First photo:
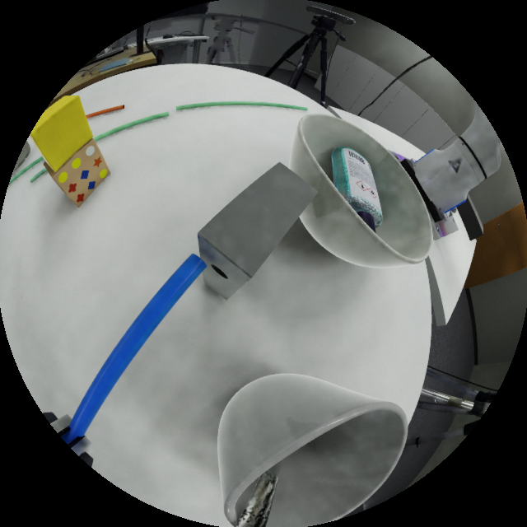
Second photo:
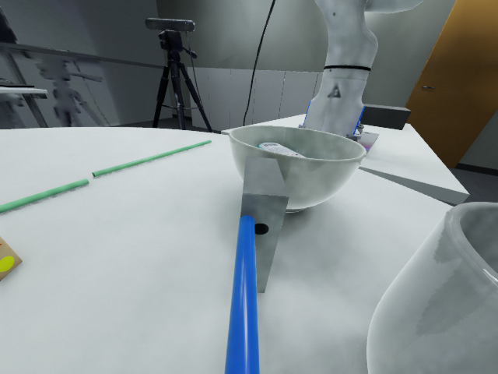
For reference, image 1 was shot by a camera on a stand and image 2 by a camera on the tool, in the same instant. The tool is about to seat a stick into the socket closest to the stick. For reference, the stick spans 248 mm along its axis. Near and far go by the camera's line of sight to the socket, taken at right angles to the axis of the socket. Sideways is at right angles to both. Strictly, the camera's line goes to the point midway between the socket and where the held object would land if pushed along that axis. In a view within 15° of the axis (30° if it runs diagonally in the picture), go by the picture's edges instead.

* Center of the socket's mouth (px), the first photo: (219, 271)
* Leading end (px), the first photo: (199, 260)
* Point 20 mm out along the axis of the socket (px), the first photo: (190, 307)
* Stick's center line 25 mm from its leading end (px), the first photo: (157, 308)
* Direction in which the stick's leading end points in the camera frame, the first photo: [0.55, -0.71, 0.44]
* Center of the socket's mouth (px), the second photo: (260, 229)
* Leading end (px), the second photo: (246, 221)
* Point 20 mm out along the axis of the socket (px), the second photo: (262, 260)
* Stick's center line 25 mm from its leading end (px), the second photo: (244, 262)
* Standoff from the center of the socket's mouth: 3.3 mm
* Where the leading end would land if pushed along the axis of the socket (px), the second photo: (246, 216)
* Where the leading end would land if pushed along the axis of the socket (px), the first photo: (204, 254)

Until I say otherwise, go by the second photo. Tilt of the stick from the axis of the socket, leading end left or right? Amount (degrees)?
0 degrees

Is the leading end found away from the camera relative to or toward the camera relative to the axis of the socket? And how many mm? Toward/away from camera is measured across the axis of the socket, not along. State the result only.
8.9 mm toward

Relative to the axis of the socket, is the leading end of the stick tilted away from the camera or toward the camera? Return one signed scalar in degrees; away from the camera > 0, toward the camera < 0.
3

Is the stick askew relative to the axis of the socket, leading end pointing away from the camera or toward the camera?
Away

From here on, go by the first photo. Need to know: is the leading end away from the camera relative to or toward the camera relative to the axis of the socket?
Toward

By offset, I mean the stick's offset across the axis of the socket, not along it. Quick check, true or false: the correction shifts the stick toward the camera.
False
